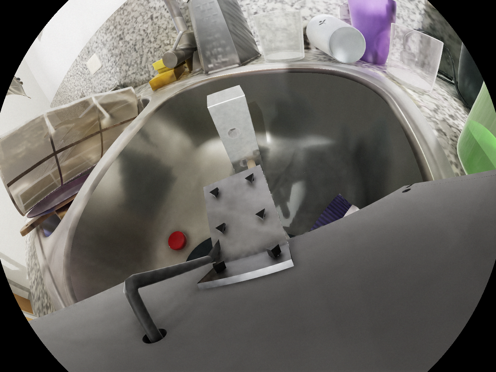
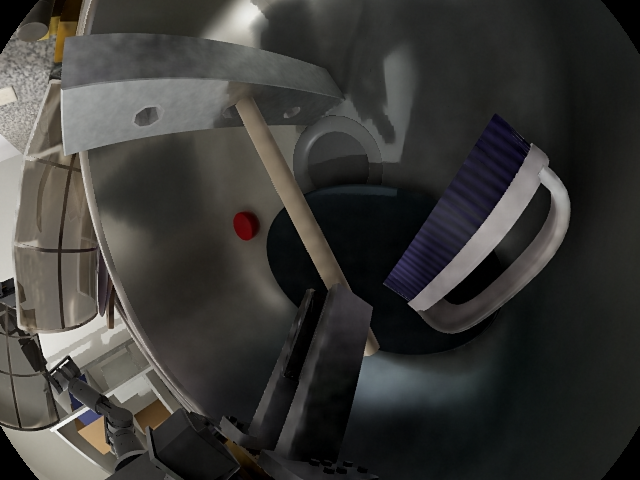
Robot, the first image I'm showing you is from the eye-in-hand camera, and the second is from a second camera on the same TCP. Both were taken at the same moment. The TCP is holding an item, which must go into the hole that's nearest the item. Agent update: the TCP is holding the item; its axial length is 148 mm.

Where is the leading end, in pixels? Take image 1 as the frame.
[250, 162]
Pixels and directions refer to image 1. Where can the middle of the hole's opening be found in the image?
[244, 163]
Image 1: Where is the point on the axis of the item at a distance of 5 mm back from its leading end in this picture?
[251, 165]
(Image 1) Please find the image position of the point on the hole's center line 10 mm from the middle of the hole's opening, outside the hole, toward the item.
[246, 168]
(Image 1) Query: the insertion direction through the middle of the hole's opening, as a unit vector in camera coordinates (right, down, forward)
[-0.20, -0.76, 0.62]
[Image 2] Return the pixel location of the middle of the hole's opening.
[233, 111]
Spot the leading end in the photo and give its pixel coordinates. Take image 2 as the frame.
[244, 103]
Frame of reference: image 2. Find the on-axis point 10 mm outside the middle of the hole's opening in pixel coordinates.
[240, 124]
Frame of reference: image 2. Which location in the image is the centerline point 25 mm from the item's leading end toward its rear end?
[262, 139]
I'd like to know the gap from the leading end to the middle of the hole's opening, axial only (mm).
1
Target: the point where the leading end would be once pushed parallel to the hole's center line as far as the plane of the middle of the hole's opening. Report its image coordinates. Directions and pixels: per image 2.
[244, 101]
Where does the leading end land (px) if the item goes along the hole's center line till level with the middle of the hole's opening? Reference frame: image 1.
[250, 162]
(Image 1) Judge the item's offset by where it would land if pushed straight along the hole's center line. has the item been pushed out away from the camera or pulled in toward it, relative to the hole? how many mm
pushed out away from the camera, 2 mm
